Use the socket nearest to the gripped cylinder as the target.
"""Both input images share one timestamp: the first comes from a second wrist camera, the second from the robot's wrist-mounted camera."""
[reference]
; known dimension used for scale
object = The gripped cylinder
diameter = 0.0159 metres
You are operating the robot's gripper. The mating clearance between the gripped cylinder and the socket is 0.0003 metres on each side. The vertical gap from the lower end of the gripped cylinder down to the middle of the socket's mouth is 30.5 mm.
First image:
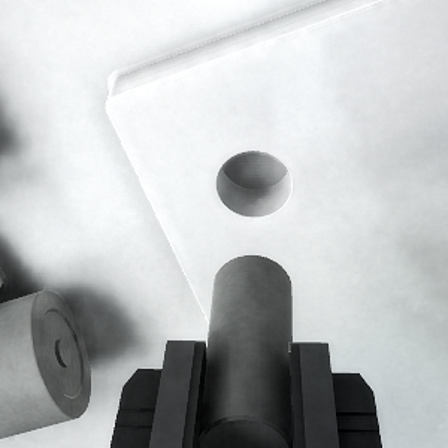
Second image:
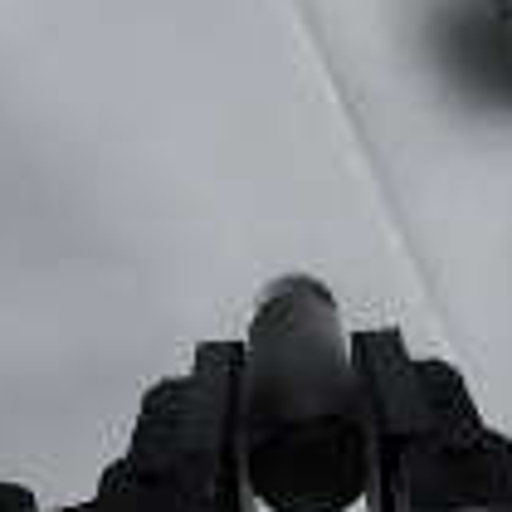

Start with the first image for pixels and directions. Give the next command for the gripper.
Shift the gripped cylinder 0.8 mm left and 7.3 mm towards the camera. Then guide it straight in.
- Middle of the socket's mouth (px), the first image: (253, 185)
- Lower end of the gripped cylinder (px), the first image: (252, 286)
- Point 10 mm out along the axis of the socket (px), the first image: (252, 206)
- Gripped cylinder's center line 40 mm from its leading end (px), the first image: (246, 417)
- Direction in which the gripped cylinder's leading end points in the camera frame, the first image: [0.12, -0.47, 0.87]
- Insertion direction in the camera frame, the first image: [0.12, -0.46, 0.88]
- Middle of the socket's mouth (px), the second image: (293, 315)
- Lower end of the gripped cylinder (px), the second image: (295, 336)
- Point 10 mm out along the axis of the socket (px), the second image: (296, 333)
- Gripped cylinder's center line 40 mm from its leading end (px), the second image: (306, 438)
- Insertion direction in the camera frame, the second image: [-0.04, -0.29, 0.96]
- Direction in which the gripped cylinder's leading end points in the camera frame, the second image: [-0.04, -0.28, 0.96]
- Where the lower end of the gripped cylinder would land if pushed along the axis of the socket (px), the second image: (289, 280)
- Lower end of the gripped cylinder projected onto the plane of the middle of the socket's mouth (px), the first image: (256, 213)
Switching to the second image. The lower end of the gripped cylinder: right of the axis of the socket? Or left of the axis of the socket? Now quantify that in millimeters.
Left, 0.2 mm
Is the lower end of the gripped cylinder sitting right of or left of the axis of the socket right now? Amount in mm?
Left, 0.2 mm
